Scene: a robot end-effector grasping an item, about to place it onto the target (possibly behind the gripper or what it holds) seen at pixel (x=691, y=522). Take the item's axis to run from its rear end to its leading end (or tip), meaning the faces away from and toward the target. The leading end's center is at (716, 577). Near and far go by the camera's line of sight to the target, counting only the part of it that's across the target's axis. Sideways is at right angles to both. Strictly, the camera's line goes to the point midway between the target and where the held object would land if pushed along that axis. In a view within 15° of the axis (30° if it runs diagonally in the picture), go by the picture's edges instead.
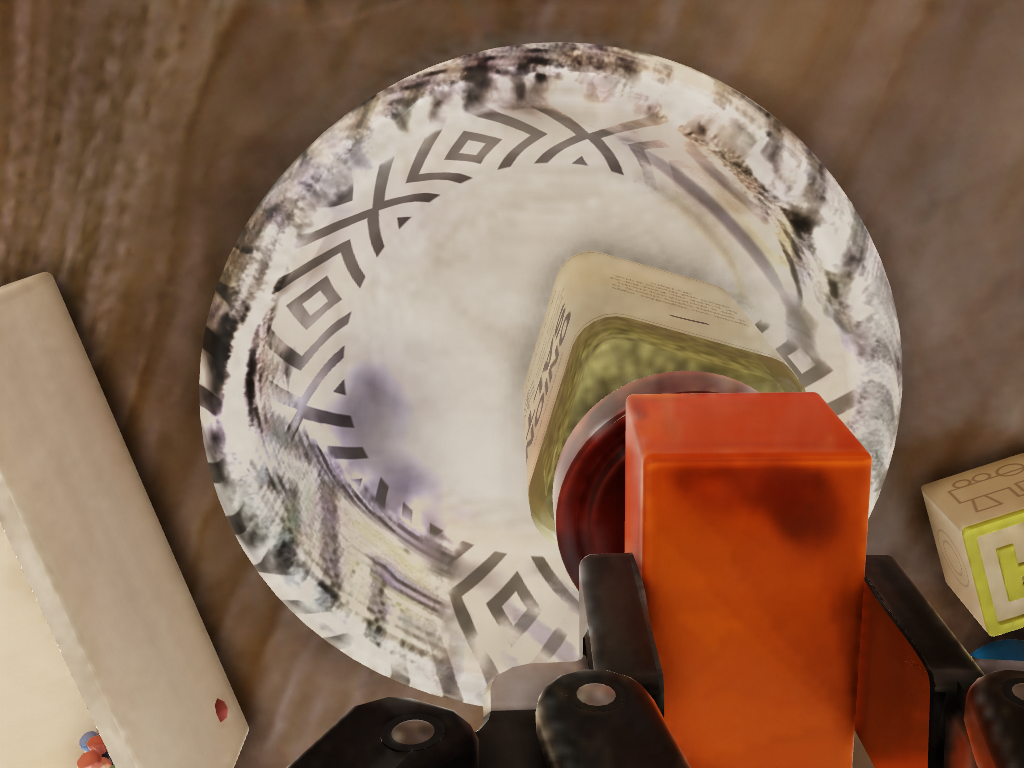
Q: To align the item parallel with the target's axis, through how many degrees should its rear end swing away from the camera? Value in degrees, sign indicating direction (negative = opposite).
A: 0

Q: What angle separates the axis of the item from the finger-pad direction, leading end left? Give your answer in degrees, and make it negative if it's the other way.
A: -1

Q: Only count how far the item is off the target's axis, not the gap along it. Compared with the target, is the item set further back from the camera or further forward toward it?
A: Further back

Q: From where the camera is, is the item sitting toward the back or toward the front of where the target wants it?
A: back
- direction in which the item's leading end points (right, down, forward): [0.01, -0.27, 0.96]
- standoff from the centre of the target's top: 9.4 mm
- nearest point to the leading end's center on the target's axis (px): (700, 545)
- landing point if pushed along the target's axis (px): (707, 552)
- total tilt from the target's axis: 1 degree
